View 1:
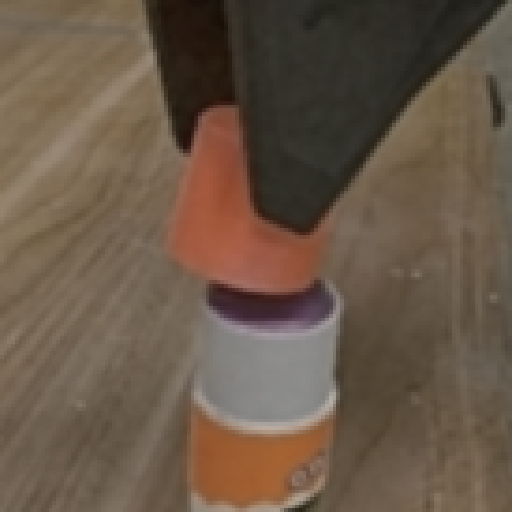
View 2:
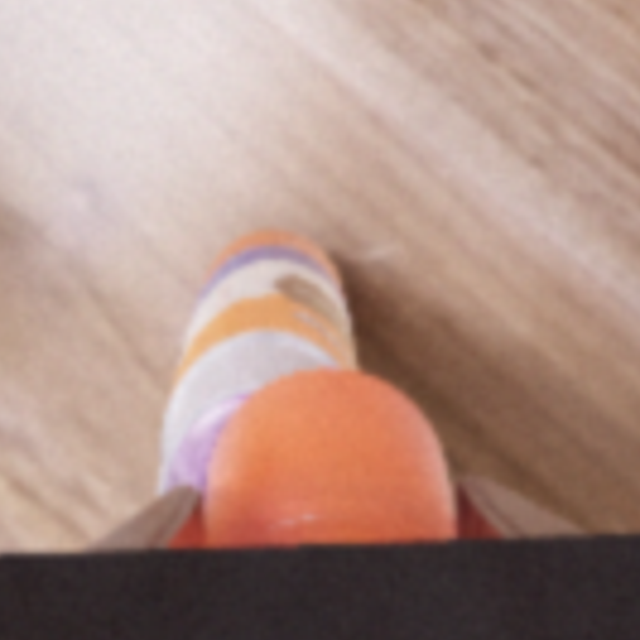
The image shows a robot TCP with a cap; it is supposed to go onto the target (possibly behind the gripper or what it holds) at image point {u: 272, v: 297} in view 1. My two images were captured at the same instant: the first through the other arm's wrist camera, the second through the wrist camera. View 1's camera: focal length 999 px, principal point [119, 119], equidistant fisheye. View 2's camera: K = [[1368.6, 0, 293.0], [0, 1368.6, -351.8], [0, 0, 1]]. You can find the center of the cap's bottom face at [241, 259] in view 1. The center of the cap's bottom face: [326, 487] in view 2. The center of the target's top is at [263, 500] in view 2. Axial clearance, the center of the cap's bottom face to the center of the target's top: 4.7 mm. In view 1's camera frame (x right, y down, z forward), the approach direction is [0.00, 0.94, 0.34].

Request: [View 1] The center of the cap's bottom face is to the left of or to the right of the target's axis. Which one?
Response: left
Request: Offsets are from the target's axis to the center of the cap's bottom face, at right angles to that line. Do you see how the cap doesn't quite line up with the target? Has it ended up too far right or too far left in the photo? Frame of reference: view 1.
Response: It's ended up too far left.
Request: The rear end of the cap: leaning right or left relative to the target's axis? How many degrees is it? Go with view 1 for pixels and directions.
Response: right, 11°
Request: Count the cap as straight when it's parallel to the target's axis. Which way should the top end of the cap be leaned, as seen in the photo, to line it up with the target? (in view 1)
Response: Left
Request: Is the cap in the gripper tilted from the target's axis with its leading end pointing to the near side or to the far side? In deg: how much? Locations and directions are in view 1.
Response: near side, 6°
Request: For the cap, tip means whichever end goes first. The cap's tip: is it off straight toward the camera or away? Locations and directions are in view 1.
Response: Toward, by 6°.
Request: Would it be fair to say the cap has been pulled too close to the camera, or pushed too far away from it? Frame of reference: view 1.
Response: pushed
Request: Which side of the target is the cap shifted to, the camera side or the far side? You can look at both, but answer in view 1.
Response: The far side, 5 mm.
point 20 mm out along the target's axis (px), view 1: [279, 193]
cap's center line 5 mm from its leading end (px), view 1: [248, 233]
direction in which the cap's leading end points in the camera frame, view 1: [-0.21, 0.94, 0.26]
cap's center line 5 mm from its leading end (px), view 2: [328, 515]
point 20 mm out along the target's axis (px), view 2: [259, 573]
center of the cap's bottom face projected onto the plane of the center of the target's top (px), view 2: [325, 473]
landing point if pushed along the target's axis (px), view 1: [239, 282]
